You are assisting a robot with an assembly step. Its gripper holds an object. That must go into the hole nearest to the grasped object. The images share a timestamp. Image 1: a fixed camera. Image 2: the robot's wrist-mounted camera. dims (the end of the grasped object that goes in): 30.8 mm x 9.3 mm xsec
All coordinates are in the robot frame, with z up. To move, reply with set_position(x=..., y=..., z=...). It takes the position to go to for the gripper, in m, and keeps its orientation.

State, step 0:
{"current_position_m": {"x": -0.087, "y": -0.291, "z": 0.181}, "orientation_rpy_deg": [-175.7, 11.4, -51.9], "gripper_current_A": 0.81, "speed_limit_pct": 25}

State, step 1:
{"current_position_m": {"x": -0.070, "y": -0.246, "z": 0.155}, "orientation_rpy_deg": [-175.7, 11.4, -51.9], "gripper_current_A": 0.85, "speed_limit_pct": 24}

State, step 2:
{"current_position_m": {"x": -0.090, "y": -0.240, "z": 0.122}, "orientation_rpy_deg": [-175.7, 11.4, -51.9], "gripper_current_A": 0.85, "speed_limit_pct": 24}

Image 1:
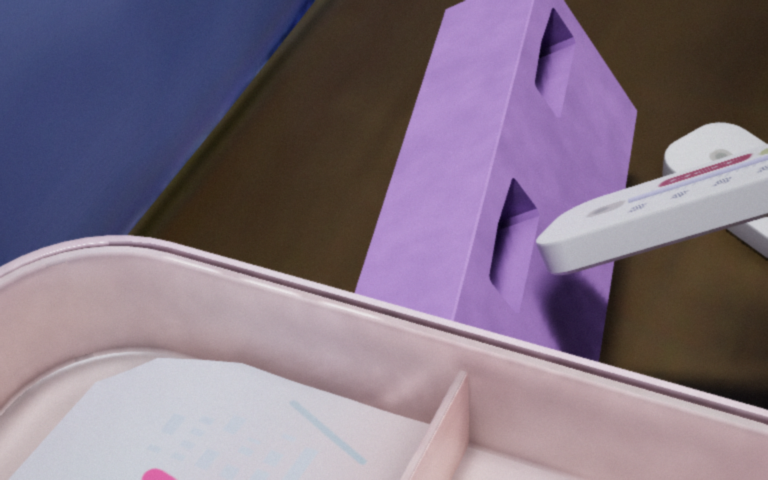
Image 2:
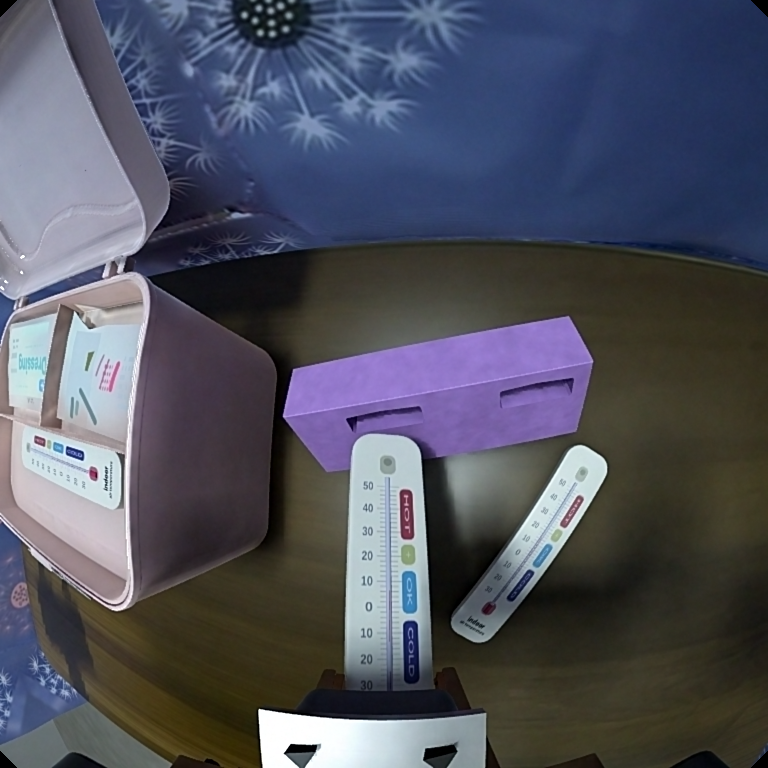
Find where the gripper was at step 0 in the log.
{"x": -0.087, "y": -0.291, "z": 0.181}
